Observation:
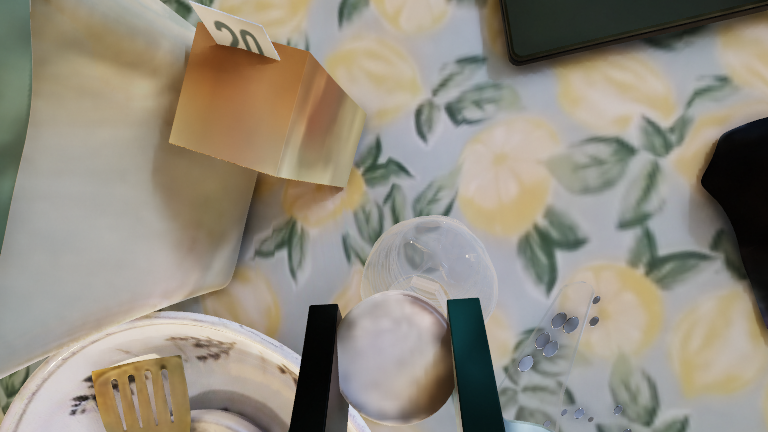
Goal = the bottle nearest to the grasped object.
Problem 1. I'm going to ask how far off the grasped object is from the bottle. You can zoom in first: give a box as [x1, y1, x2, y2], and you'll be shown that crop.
[280, 202, 510, 432]
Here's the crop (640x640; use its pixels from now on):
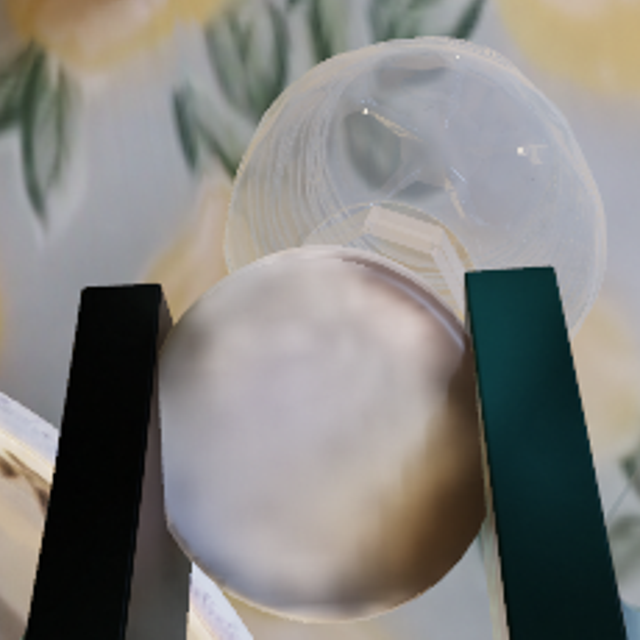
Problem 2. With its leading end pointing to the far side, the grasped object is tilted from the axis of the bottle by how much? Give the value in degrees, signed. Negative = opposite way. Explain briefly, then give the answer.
Leading end at (328, 403)
10 mm back along its center line: (321, 427)
If it were straight, that would be at (312, 446)
The difference has a component of 19.7 px to the near side
At about 12.04 px/mm, that's 19.7 / 12.04 = 1.6 mm
Its back end leans asin(1.6 / 10) = 9° that way, so its leading end points to the far side
So: 9
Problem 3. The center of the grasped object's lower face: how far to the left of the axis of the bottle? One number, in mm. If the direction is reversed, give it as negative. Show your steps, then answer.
Leading end at (328, 403), bottle at (375, 321)
Gap along the axis ≈ 29.2 mm
Pushed straight on, it lands at (361, 316)
Its miss has a component of 14.8 px left
Scale that way ≈ 8.8 px/mm
Offset = 14.8 / 8.8 = 1.7 mm
So: 1.7
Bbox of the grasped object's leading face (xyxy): [173, 244, 487, 568]
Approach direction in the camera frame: [0.16, -0.02, 0.99]
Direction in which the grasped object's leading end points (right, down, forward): [0.09, 0.12, 0.99]
